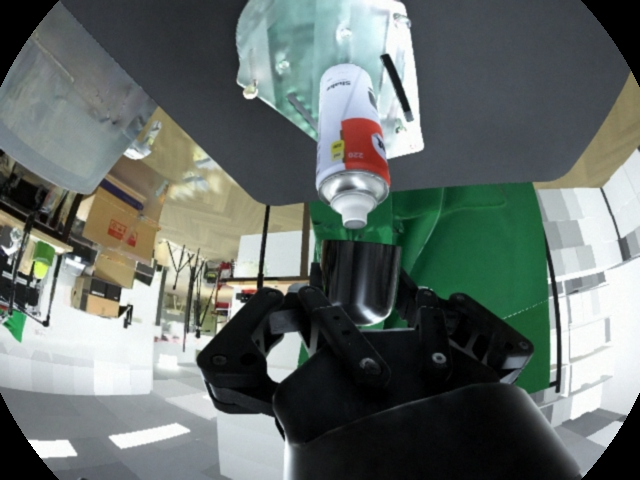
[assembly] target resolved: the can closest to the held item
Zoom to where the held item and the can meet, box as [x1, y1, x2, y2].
[280, 190, 430, 340]
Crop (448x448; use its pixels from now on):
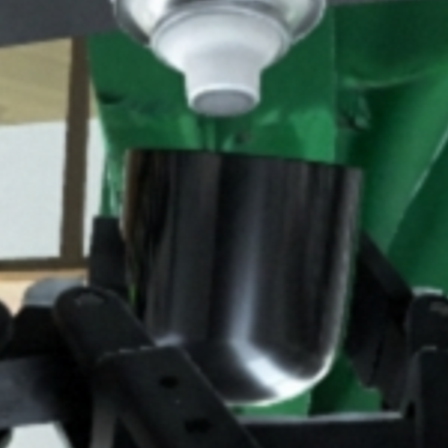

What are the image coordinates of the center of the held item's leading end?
[245, 161]

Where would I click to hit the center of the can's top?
[223, 103]

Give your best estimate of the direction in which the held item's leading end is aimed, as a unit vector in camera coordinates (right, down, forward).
[0.10, -0.99, 0.05]

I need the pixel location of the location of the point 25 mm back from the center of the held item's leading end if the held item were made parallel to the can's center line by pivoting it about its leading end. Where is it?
[248, 272]

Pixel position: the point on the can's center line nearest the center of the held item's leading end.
[225, 150]

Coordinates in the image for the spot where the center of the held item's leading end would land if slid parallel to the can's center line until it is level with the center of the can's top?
[243, 116]

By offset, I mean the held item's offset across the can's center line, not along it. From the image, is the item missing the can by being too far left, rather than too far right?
No

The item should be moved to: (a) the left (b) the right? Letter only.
a

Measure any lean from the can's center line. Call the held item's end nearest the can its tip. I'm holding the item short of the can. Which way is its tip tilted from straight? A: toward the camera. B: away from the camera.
A

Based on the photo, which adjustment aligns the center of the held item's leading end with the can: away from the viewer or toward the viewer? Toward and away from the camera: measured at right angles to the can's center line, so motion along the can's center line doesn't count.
Toward

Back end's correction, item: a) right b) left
a

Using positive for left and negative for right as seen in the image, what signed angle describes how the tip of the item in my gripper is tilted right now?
-7°
